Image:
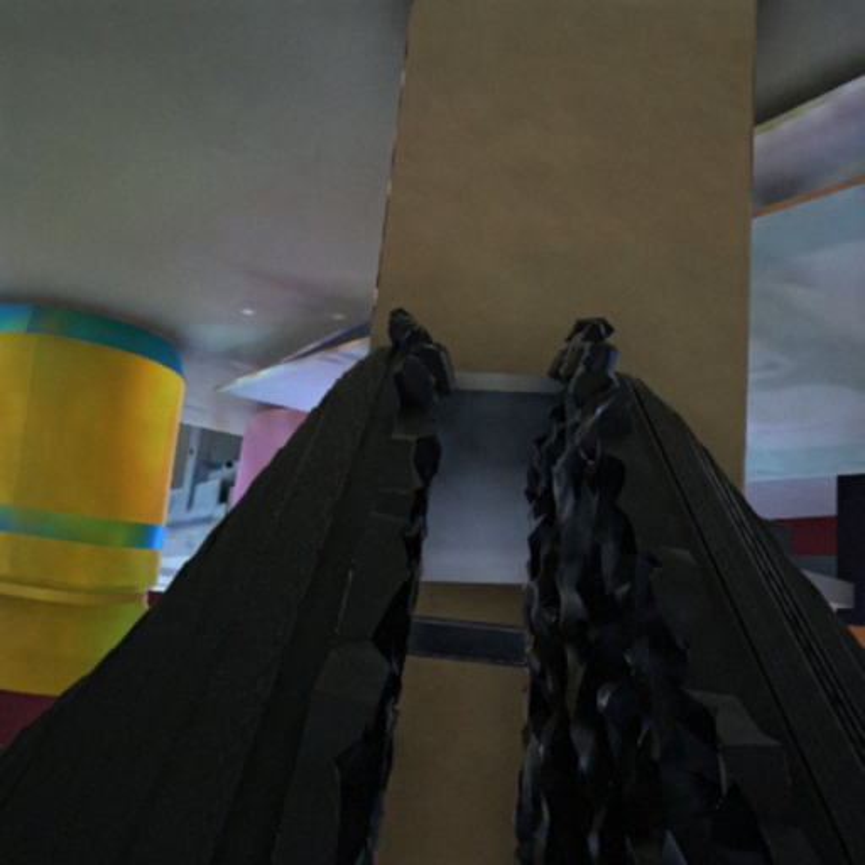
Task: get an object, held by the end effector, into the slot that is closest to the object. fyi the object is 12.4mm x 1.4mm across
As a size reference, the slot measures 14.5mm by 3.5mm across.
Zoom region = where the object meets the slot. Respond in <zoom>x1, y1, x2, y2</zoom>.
<zoom>190, 220, 660, 690</zoom>
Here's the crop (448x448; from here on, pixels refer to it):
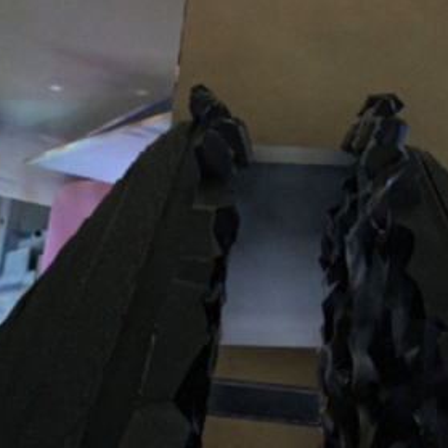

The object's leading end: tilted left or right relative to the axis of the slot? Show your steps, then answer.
Leading end at (257, 339)
30 mm back along its center line: (295, 164)
If it were straight, that would be at (271, 303)
The difference has a component of 28.3 px right
At about 15.1 px/mm, that's 28.3 / 15.1 = 1.9 mm
Its rear end leans asin(1.9 / 30) = 4° that way, so its leading end points left
=> left

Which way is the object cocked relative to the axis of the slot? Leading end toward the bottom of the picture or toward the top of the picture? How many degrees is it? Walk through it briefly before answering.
Leading end at (257, 339)
30 mm back along its center line: (295, 164)
If it were straight, that would be at (271, 303)
The difference has a component of 144.2 px toward the top of the picture
At about 14.86 px/mm, that's 144.2 / 14.86 = 9.7 mm
Its rear end leans asin(9.7 / 30) = 19° that way, so its leading end points toward the bottom of the picture
=> 19° down

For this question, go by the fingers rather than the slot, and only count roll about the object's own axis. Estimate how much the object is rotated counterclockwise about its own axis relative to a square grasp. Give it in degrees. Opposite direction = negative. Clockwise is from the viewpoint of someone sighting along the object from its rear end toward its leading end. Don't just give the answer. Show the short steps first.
Across its leading end, its midline runs from (193, 338) to (321, 341)
Square in the fingers, that would run from (194, 332) to (321, 347)
So it's rolled about 6° counterclockwise
=> 6

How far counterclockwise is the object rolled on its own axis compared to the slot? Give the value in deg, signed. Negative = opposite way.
5

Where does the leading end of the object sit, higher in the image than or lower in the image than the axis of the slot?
higher

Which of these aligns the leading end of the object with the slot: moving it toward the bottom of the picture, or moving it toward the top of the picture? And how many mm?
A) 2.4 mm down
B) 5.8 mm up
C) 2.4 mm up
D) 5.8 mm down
D
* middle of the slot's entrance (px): (265, 402)
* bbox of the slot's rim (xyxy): [199, 379, 330, 425]
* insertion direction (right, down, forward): [0.00, 0.23, 0.97]
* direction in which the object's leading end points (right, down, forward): [-0.06, 0.53, 0.85]
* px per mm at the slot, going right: 8.9

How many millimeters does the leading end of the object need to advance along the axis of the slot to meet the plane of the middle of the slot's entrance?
Hard to tell from nearly end-on: about 12 to 23 mm. A look from the side would help.
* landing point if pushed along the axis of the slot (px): (253, 349)
